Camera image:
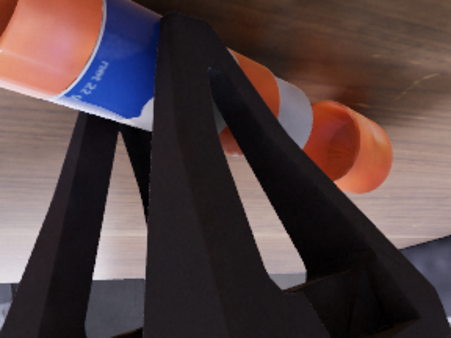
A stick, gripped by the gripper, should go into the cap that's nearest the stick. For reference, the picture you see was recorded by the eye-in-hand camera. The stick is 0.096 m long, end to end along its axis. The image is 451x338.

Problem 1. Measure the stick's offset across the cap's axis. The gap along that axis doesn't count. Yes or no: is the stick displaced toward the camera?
No
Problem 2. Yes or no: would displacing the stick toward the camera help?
Yes
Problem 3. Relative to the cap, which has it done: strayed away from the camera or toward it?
away
